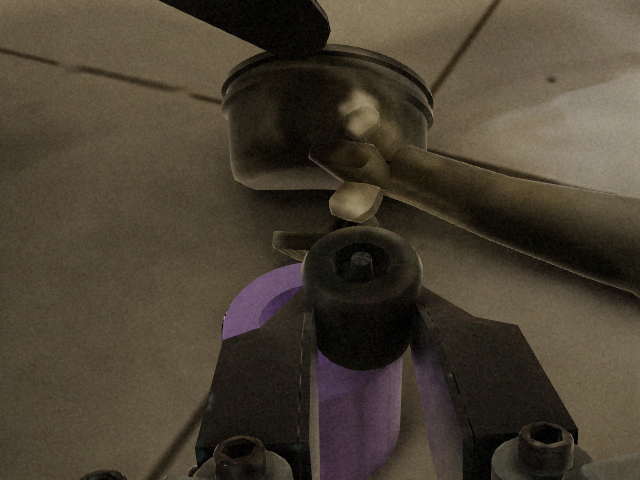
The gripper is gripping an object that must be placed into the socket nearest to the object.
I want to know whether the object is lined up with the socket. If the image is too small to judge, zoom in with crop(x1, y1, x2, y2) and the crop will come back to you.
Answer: crop(170, 110, 540, 480)
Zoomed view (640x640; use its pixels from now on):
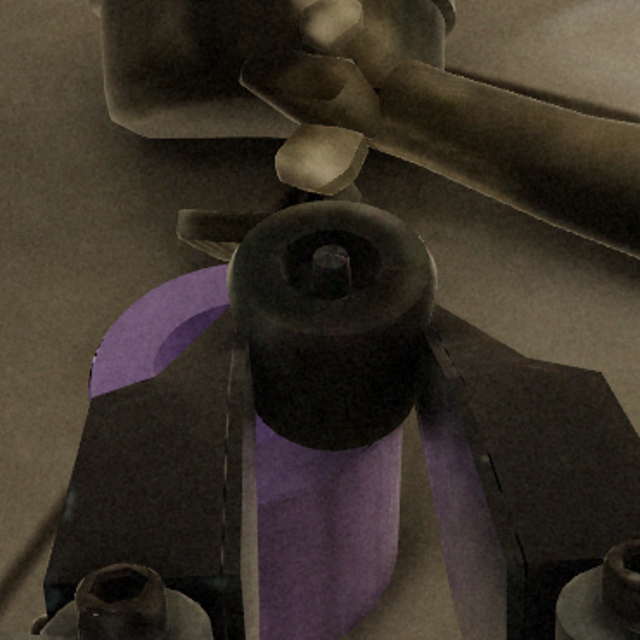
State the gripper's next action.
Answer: Move the object 10 mm left and 16 mm away from the camera. Then push it straight in.
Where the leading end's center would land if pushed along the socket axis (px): [334, 469]
